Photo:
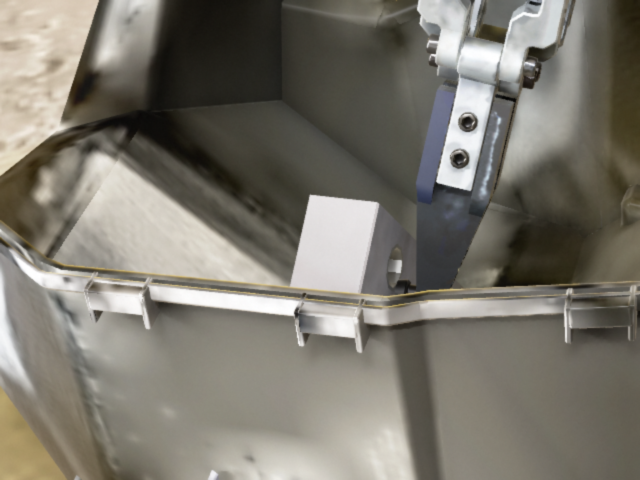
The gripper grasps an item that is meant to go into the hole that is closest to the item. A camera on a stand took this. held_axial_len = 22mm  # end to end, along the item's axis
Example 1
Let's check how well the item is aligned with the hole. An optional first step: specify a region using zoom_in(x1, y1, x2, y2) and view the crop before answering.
zoom_in(310, 210, 470, 370)
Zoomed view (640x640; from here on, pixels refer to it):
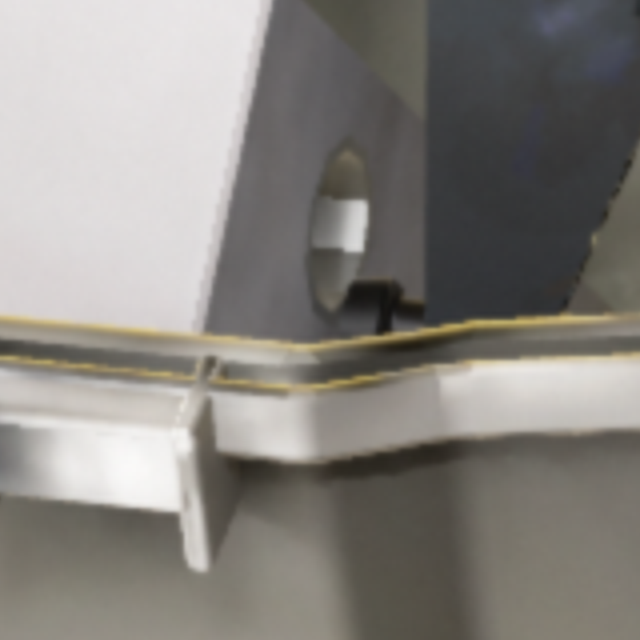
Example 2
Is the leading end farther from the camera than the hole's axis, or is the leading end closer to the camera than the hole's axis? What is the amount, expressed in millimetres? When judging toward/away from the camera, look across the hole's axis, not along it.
Farther, 1.6 mm
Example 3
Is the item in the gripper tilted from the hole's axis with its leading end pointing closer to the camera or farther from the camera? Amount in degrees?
Closer, 5°
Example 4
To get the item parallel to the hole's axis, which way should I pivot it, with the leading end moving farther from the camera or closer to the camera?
Farther
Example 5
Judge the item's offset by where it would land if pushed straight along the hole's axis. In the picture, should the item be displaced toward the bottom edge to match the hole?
No
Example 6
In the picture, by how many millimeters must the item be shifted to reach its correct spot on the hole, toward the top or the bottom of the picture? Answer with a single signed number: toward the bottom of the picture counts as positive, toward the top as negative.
-6.5 mm
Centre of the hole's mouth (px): [339, 230]
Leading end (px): [351, 325]
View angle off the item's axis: 76°
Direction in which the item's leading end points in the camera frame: [-0.95, -0.09, 0.29]
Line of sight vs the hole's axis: 70°
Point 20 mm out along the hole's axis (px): [612, 264]
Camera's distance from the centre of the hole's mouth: 53.9 cm
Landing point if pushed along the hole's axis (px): [336, 323]
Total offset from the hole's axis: 6.7 mm
